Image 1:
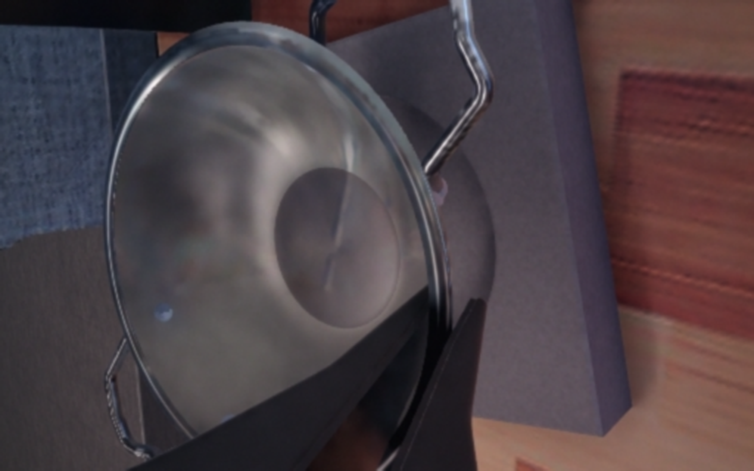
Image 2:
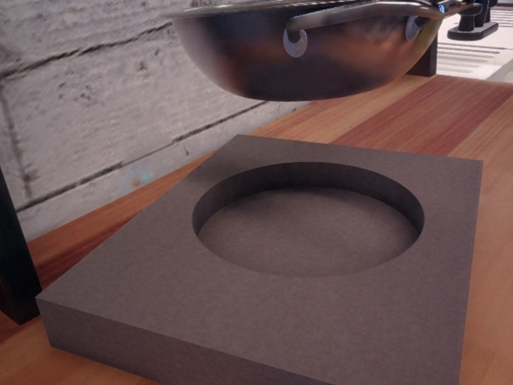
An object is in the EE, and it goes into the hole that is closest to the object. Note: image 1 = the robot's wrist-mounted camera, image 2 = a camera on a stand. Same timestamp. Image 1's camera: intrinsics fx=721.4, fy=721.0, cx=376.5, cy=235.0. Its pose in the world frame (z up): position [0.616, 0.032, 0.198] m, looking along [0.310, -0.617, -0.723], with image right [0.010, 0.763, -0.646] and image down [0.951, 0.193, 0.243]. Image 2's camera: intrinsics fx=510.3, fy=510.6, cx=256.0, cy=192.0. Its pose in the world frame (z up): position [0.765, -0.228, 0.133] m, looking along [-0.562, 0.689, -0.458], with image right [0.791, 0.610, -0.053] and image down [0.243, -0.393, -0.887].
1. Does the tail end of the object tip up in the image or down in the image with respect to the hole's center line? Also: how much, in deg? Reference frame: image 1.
up, 3 deg
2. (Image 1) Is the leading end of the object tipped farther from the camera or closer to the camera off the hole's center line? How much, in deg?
farther, 5 deg
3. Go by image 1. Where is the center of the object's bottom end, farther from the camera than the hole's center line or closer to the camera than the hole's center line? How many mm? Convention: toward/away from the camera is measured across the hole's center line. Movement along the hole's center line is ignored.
closer, 20 mm
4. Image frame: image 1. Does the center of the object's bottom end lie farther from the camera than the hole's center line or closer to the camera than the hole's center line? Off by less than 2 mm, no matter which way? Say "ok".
closer
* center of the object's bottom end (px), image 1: (334, 246)
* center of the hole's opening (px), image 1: (377, 232)
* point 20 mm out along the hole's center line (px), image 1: (329, 250)
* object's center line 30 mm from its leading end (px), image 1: (238, 273)
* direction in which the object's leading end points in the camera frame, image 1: [0.60, -0.17, 0.78]
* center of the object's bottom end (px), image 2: (310, 89)
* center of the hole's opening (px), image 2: (305, 208)
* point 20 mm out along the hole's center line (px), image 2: (305, 155)
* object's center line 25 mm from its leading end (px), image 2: (306, 13)
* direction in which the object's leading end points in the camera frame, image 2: [0.09, 0.93, 0.36]
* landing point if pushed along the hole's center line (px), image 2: (310, 182)
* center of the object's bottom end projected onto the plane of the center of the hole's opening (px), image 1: (427, 212)
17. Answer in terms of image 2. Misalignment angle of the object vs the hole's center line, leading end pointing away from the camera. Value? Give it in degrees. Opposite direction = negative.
-6
